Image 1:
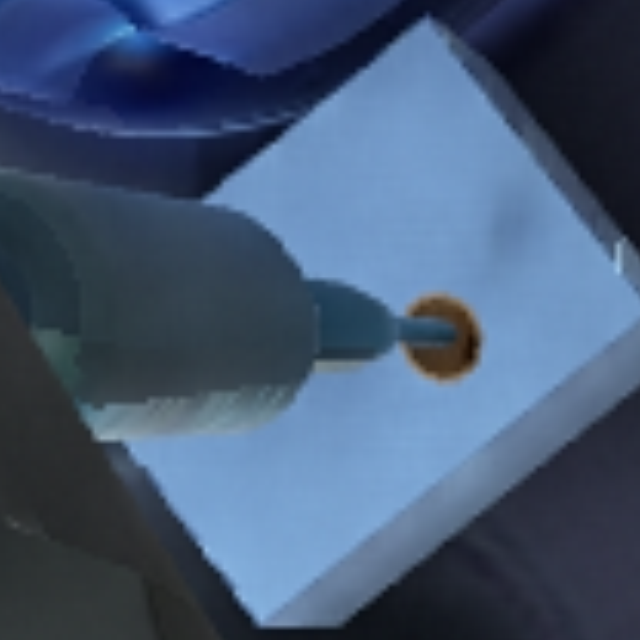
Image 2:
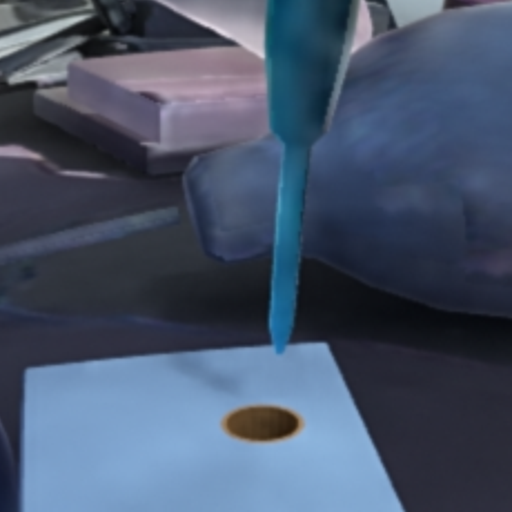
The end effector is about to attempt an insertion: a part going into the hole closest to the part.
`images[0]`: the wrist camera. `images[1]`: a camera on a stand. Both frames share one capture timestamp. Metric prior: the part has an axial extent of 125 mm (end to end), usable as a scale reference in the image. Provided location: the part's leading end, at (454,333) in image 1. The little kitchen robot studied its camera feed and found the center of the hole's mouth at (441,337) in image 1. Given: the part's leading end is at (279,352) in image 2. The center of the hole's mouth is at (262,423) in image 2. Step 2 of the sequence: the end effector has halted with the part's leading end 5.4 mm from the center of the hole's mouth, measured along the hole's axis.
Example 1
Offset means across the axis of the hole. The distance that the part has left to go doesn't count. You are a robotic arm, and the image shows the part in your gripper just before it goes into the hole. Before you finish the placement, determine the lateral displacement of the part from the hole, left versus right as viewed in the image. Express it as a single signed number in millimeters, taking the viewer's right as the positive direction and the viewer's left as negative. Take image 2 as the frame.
+1.1 mm
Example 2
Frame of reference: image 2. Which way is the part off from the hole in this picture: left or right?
right
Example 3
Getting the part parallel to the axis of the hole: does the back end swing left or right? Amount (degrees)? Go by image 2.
left, 1°
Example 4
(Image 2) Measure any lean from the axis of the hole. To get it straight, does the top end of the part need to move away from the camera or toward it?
Away
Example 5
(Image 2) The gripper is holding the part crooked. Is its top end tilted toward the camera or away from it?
toward
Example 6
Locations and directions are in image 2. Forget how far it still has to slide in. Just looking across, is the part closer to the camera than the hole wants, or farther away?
farther away
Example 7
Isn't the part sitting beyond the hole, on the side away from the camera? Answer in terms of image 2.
Yes
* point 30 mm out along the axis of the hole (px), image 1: (341,301)
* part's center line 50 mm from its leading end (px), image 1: (193,317)
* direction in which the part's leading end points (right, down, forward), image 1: [0.22, 0.01, 0.98]
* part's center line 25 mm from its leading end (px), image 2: (307,45)
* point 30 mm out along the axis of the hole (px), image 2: (286,45)
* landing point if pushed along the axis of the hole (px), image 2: (276,411)
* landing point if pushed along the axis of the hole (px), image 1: (470,339)
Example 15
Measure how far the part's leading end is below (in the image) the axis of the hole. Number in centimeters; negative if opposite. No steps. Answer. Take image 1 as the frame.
0.02
